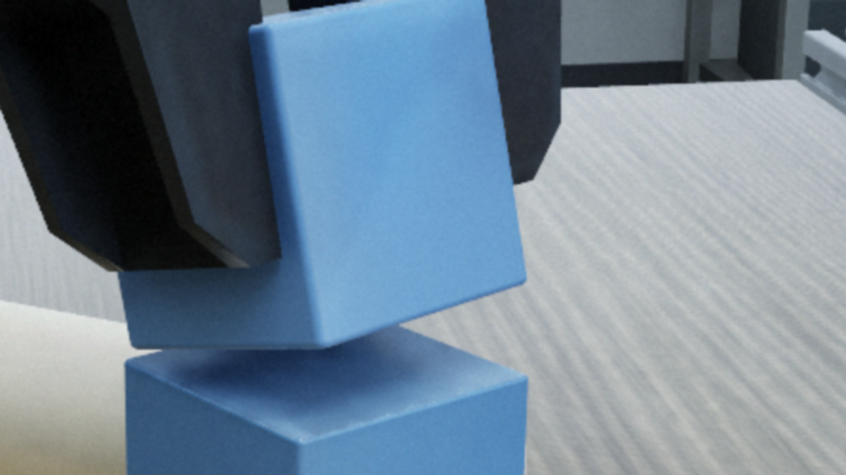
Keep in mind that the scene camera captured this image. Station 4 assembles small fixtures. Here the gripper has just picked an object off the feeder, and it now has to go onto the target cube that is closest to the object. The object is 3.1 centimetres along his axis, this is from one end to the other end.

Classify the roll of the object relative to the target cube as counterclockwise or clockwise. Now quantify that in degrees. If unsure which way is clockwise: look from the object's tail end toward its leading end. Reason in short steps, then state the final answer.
Across its leading end, its midline runs from (220, 350) to (428, 286)
Matched to the target cube, that would run from (210, 350) to (439, 286)
So it's rolled about 6° counterclockwise
=> Counterclockwise, 6 degrees

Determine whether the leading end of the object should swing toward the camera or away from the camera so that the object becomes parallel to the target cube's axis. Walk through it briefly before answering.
If it were straight, the object would be seen about 72° from end-on
It's seen about 82° from end-on
Its tail end leans 82 - 72 = 10° away from the camera, so its leading end points toward the camera
=> Away

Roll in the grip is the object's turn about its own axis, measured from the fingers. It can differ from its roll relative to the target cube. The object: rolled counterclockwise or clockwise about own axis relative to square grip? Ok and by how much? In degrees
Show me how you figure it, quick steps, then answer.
Across its leading end, its midline runs from (220, 350) to (428, 286)
Square in the fingers, that would run from (218, 350) to (430, 286)
So it's rolled about 1° counterclockwise
=> Counterclockwise, 1 degree

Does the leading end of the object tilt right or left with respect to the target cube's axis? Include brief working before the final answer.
Leading end at (328, 317)
30 mm back along its center line: (279, 25)
If it were straight, that would be at (328, 27)
The difference has a component of 49.3 px left
At about 10.06 px/mm, that's 49.3 / 10.06 = 4.9 mm
Its tail end leans asin(4.9 / 30) = 9° that way, so its leading end points right
=> Right

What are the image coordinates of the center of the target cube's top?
(324, 365)

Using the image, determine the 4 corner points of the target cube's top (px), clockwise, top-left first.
(119, 359), (345, 301), (533, 370), (299, 439)

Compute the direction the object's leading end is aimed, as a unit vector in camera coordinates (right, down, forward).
[0.17, 0.97, 0.17]

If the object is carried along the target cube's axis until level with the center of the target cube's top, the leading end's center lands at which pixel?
(329, 364)

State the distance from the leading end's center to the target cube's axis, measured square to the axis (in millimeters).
0.5 mm
